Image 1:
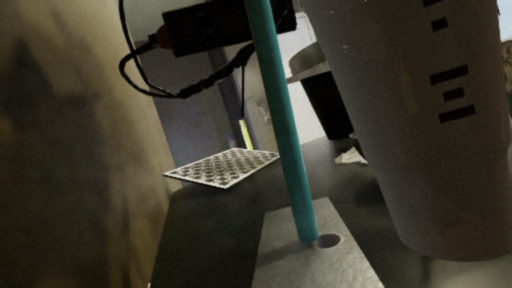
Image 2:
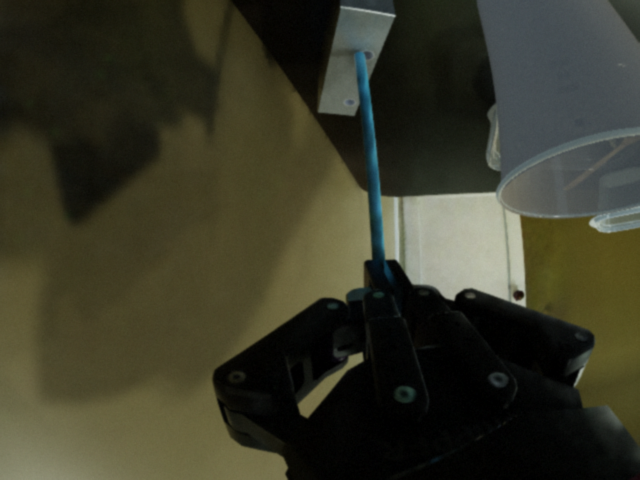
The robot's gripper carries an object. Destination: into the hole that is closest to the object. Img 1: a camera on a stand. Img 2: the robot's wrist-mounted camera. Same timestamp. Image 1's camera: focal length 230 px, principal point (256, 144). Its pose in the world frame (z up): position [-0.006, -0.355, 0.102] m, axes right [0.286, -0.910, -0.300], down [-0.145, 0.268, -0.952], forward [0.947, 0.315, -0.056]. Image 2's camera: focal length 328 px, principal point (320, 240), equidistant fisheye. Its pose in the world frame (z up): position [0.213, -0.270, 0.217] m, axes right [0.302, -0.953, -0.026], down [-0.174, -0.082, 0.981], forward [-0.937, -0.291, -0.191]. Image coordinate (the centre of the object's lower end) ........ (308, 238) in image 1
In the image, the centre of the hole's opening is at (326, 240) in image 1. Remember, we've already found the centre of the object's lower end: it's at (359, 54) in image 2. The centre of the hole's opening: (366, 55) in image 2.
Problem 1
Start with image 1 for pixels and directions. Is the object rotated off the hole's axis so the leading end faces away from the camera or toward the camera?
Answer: Away

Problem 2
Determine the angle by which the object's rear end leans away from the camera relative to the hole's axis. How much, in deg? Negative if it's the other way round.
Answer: -4.1

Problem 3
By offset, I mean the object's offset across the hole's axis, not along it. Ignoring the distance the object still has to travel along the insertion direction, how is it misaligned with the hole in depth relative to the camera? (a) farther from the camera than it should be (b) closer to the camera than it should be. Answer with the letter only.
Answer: a

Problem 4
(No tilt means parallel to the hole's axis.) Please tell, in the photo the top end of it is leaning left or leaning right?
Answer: right

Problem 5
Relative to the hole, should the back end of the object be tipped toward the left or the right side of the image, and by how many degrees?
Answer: Toward the left side, 4.6 degrees
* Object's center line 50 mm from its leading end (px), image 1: (275, 87)
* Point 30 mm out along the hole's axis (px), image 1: (299, 151)
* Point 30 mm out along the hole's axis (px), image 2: (368, 90)
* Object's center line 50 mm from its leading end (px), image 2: (367, 120)
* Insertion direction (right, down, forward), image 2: [0.03, -0.98, 0.19]
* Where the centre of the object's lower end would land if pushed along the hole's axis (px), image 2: (359, 52)
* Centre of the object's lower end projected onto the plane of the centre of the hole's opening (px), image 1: (309, 241)

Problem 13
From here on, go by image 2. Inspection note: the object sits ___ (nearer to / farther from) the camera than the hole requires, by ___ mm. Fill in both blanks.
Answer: Nearer to, 3.0 mm

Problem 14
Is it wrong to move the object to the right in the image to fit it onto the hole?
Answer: No

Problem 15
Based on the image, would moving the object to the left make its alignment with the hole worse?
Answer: Yes
